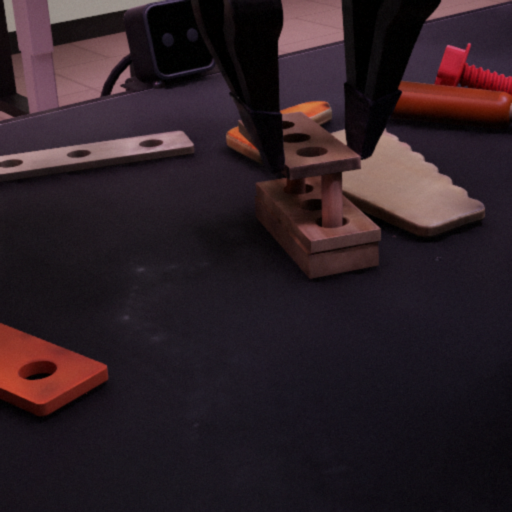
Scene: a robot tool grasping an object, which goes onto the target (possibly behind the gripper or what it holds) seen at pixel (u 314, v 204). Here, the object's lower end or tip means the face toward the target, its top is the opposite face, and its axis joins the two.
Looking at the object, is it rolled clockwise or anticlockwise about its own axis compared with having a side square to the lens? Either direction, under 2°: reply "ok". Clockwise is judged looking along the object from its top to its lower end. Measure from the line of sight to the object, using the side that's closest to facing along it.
Anticlockwise
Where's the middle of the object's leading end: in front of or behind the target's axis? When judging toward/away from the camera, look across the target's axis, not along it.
Behind
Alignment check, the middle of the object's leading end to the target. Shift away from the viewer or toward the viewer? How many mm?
Toward, 6 mm
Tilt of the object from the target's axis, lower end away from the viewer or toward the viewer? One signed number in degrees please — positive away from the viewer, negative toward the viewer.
-1
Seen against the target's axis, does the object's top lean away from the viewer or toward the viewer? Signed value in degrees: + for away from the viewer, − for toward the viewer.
1
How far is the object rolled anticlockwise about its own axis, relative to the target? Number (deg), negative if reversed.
-1
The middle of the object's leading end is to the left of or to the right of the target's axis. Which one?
Left
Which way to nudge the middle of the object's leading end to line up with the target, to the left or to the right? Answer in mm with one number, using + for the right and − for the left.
7
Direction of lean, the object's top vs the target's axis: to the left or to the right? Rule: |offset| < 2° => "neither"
neither
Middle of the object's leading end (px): (296, 149)
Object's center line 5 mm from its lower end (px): (295, 137)
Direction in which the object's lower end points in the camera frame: [0.06, 0.92, 0.39]
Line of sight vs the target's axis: 68°
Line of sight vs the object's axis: 72°
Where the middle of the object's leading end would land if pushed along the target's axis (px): (298, 199)
